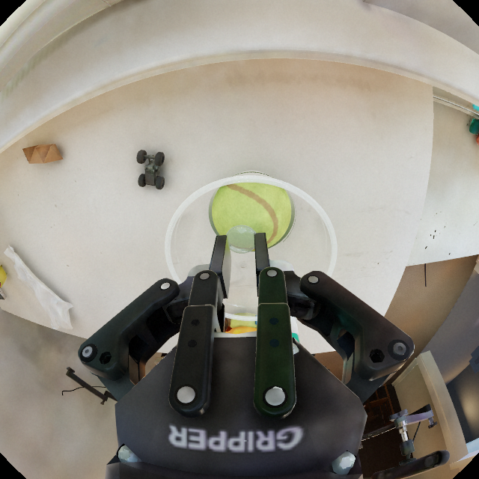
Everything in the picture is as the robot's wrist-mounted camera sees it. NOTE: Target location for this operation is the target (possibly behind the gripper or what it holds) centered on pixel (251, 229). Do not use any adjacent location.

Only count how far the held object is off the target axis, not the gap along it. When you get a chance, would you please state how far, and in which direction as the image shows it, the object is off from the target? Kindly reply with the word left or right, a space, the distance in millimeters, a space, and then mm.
left 6 mm
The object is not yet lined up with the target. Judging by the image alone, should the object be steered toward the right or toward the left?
Toward the right
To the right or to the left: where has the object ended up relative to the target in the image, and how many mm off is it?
To the left, 6 mm
